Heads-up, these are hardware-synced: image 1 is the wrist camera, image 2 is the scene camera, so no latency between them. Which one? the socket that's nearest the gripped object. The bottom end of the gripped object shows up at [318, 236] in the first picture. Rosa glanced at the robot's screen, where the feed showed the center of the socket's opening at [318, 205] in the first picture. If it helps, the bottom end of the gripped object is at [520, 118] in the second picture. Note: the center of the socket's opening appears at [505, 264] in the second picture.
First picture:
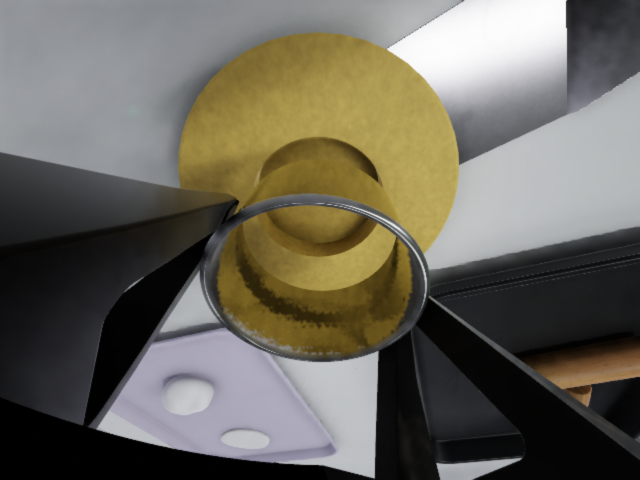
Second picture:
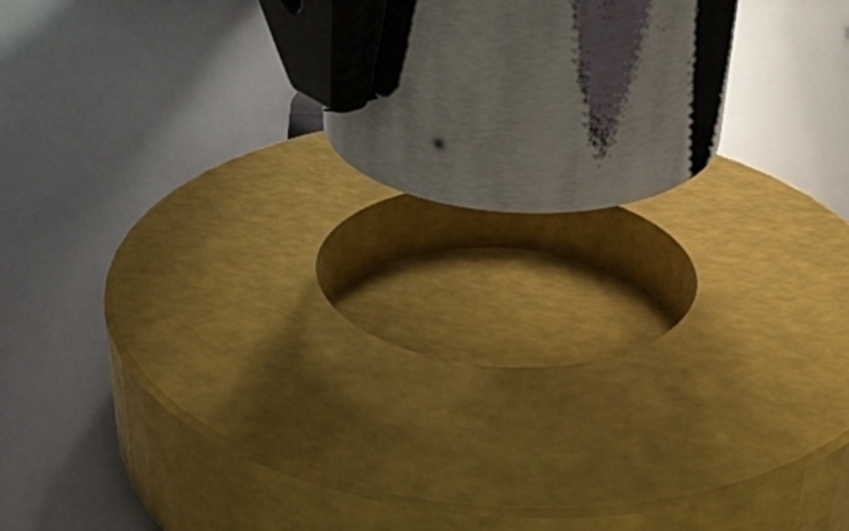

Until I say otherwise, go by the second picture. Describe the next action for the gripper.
Tilt the gripped object's back end 2 deg away from the camera, pivoting on its leading end. Move the gripped object 1.1 mm left. Then push it straight in.
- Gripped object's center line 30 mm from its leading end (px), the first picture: [314, 287]
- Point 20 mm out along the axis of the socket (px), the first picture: [317, 225]
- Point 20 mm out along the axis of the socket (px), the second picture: [511, 160]
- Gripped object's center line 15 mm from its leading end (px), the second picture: [524, 33]
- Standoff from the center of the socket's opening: 27.6 mm
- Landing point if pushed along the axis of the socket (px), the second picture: [512, 264]
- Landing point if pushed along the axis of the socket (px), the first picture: [319, 207]
